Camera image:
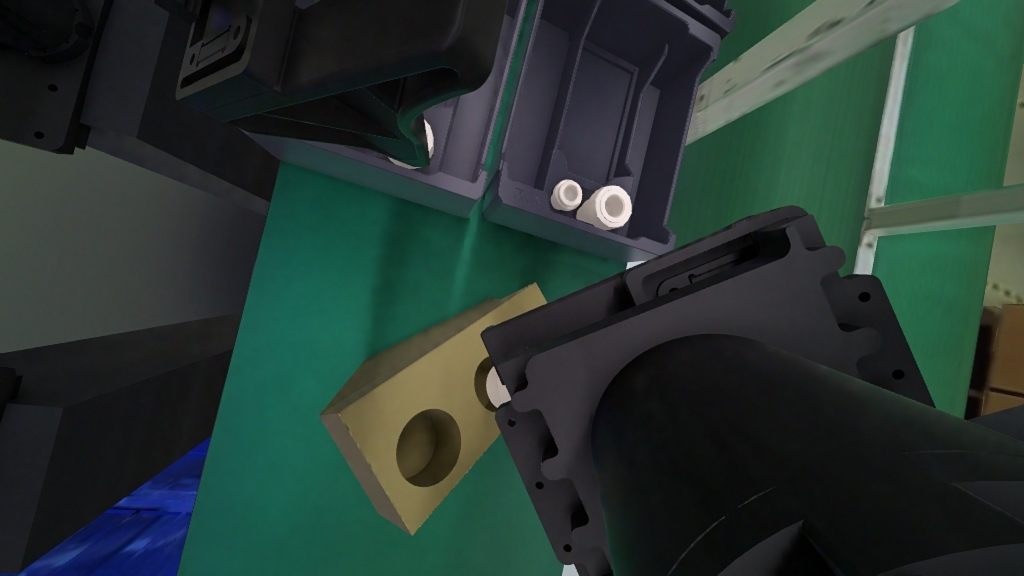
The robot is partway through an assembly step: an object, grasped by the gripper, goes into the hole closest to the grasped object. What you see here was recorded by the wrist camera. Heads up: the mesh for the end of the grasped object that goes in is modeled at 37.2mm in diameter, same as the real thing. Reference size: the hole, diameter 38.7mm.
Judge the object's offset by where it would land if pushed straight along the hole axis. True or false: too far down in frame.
True
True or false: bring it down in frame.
False
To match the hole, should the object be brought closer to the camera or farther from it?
Farther
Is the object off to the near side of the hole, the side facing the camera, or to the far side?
near
